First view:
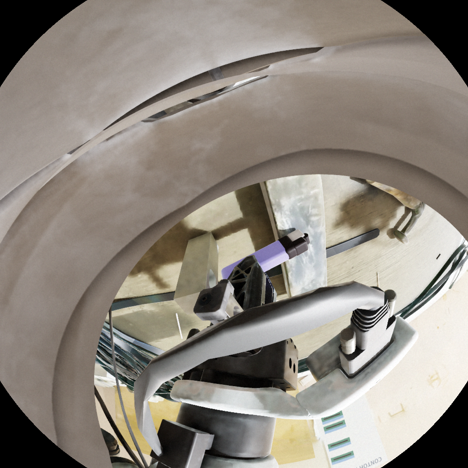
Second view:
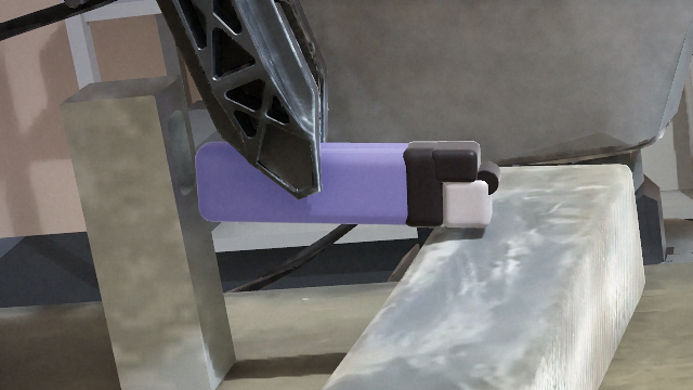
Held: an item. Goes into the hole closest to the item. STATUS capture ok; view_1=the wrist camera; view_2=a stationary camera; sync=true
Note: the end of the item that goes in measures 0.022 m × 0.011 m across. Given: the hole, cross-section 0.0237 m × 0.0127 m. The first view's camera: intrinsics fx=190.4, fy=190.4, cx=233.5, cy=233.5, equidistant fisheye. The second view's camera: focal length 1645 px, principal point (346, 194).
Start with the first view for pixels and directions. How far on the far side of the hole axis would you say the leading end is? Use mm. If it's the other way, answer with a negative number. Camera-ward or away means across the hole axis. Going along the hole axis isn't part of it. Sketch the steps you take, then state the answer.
The first view: leading end at (223, 279), hole at (212, 281)
The second view: leading end at (198, 181), hole at (181, 152)
Let g be the gap along the axis, d the offset away from the first view's camera, and s the offset downward in the first view
s ≈ 1.4 mm
In the first view it looks 9.3 mm out along the axis: 0.95 g + 0.31 d = 9.3
In the second view it looks 8.4 mm across the axis (down is positive): 0.91 d - 0.41 s = 8.4
Solving: g = 6.6 mm, d = 9.9 mm
=> 9.9
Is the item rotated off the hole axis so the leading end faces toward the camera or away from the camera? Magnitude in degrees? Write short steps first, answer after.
If it were straight, the item would be seen about 75° from end-on
It's seen about 77° from end-on
Its back end leans 77 - 75 = 2° away from the camera, so its leading end points toward the camera
=> Toward, 2°
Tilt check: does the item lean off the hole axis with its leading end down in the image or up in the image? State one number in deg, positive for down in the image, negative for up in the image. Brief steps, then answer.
Leading end at (223, 279)
50 mm back along its center line: (274, 254)
If it were straight, that would be at (277, 261)
The difference has a component of 8.0 px up in the image
At about 1.16 px/mm, that's 8.0 / 1.16 = 6.9 mm
Its back end leans asin(6.9 / 50) = 8° that way, so its leading end points down in the image
=> 8
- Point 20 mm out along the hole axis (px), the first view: (234, 274)
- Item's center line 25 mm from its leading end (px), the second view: (286, 182)
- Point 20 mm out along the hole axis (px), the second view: (248, 147)
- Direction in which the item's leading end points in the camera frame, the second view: [-0.98, -0.01, 0.17]
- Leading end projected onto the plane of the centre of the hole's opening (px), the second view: (176, 183)
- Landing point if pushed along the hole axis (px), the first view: (216, 281)
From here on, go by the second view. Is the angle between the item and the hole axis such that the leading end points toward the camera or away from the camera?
Toward
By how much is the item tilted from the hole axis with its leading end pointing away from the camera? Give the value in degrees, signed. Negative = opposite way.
-7
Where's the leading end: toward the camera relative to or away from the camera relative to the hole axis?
Toward
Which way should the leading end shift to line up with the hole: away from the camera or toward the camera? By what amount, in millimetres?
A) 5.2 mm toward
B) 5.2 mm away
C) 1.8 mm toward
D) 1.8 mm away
B
